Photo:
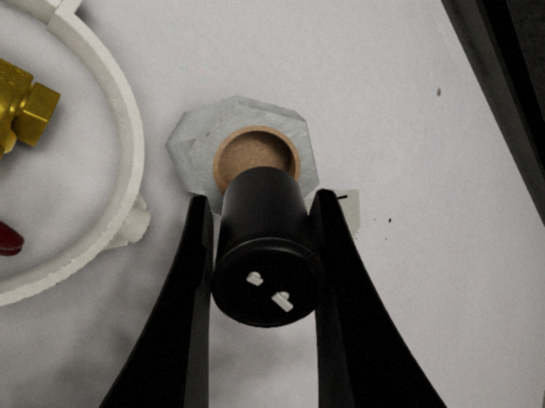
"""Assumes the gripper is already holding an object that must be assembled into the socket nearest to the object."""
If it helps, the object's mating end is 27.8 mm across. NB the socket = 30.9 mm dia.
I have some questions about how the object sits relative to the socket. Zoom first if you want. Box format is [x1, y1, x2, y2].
[160, 80, 390, 310]
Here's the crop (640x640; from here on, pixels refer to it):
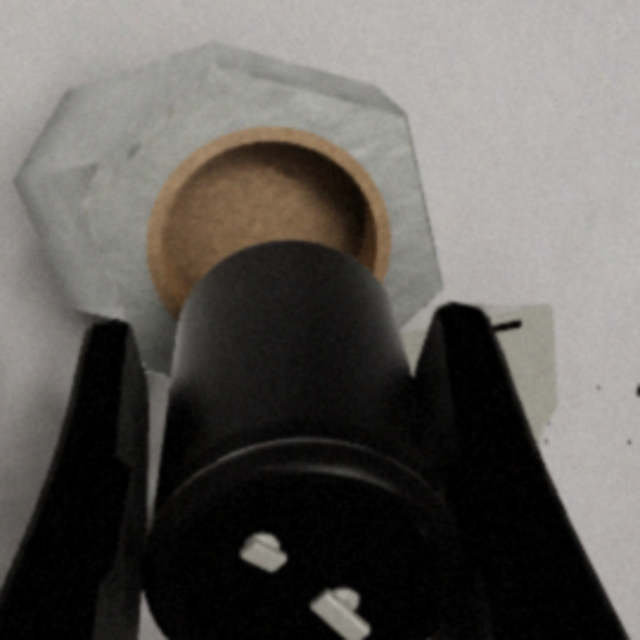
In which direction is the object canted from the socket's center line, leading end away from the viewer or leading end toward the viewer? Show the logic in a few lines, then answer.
Leading end at (287, 334)
30 mm back along its center line: (297, 485)
If it were straight, that would be at (312, 451)
The difference has a component of 31.1 px away from the viewer
At about 8.58 px/mm, that's 31.1 / 8.58 = 3.6 mm
Its back end leans asin(3.6 / 30) = 7° that way, so its leading end points toward the viewer
Answer: Toward
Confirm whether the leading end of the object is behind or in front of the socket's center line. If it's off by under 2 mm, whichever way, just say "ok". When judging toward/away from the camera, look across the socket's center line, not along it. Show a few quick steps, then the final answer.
Leading end at (287, 334), socket at (270, 249)
Gap along the axis ≈ 18.5 mm
Pushed straight in, it lands at (277, 284)
Its miss has a component of 36.4 px away from the viewer
Scale that way ≈ 6.57 px/mm
Offset = 36.4 / 6.57 = 5.5 mm
Answer: Behind
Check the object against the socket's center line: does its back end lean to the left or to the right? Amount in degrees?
Left, 4°
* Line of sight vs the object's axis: 31°
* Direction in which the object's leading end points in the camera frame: [-0.05, -0.52, 0.85]
